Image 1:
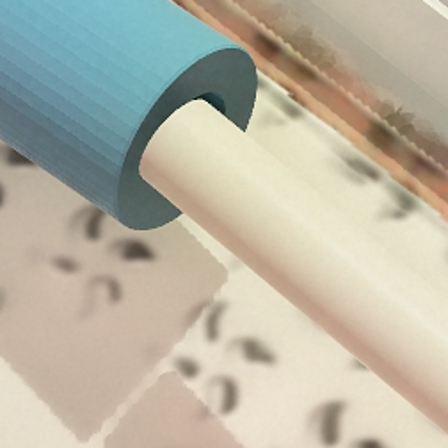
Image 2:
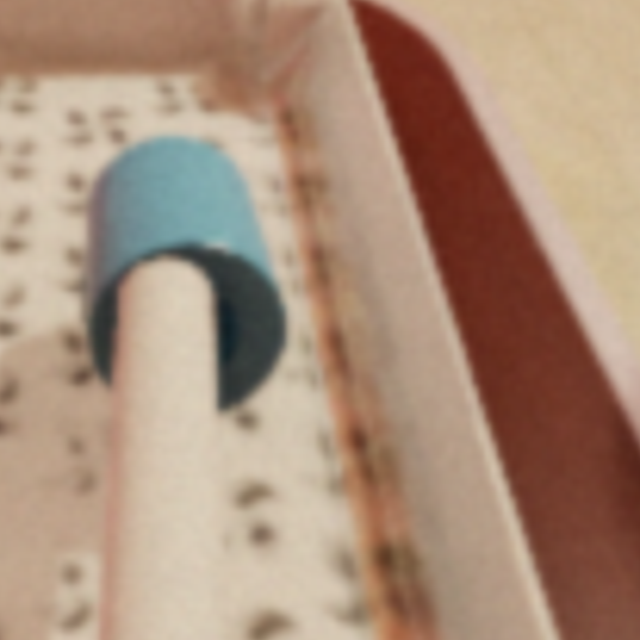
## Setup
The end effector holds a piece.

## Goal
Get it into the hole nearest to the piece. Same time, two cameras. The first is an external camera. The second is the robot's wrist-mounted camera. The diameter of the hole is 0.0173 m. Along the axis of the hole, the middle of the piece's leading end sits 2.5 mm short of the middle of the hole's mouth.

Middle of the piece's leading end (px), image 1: (174, 139)
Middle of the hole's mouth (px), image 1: (188, 139)
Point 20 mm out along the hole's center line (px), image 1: (284, 203)
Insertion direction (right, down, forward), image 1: [-0.77, -0.49, 0.41]
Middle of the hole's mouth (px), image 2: (188, 334)
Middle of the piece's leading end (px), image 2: (165, 298)
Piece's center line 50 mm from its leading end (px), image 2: (164, 521)
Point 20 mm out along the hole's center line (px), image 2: (199, 401)
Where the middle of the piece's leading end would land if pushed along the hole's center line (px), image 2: (164, 291)
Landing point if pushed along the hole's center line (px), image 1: (162, 131)
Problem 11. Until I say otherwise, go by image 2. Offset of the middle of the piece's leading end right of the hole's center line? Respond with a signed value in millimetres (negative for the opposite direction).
-2.9
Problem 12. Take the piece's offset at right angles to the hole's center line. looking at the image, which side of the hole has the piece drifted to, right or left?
left
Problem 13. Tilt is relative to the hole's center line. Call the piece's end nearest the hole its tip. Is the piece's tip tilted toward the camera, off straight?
Yes.
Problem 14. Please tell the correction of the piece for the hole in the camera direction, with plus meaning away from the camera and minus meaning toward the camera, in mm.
+8.7 mm
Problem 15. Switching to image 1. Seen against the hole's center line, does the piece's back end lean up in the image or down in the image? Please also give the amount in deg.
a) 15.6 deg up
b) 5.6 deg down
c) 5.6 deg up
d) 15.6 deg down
b
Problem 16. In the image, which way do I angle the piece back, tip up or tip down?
Tip down
